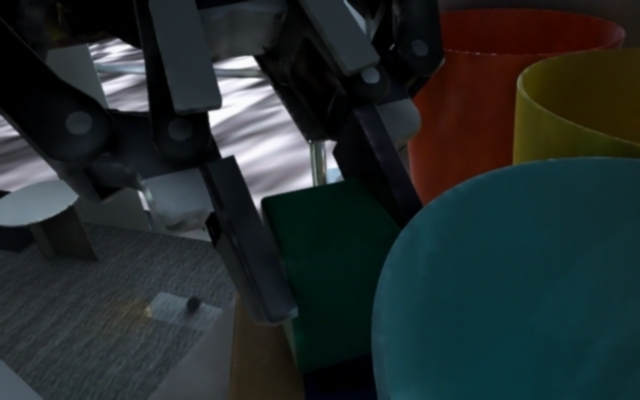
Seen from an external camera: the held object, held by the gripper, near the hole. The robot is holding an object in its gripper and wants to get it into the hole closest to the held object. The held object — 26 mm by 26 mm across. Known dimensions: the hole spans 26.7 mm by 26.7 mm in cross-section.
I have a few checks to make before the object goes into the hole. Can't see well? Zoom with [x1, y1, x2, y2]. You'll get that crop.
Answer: [220, 140, 480, 400]
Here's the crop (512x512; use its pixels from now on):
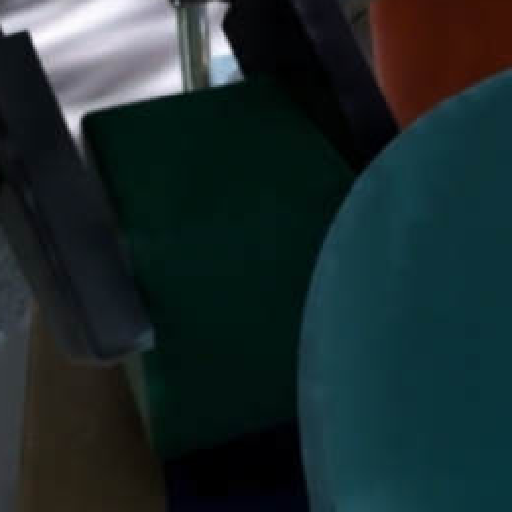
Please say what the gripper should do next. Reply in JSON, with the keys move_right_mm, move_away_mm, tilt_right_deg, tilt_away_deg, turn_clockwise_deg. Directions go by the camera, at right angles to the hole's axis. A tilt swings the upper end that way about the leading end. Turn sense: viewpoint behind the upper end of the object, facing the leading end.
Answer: {"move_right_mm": 8.2, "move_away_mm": -4.6, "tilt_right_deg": -1, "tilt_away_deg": 0, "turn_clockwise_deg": 12}
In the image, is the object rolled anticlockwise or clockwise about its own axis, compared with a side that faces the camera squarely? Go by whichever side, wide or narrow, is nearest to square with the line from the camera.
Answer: Anticlockwise
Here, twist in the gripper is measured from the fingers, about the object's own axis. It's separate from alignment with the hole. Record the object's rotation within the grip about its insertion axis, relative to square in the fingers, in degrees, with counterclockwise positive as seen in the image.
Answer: -10°
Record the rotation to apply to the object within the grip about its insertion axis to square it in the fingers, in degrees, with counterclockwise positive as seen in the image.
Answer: +10°
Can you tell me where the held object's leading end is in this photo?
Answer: (221, 359)
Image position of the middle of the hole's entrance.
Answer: (283, 396)
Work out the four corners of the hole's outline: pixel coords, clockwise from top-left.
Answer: (175, 334), (355, 312), (412, 471), (194, 500)
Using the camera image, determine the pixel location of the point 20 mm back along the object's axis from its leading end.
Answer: (215, 249)
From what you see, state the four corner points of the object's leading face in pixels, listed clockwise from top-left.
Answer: (107, 318), (273, 273), (350, 405), (155, 466)
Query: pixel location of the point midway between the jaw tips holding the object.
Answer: (250, 304)
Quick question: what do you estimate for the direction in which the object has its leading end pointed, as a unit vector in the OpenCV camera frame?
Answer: [0.05, 0.84, 0.54]
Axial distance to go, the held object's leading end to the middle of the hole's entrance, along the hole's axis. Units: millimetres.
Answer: 2.3 mm
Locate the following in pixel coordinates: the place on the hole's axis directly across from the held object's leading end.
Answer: (283, 385)
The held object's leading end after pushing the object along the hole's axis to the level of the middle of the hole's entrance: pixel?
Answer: (222, 371)
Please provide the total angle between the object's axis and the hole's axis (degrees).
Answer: 1 deg
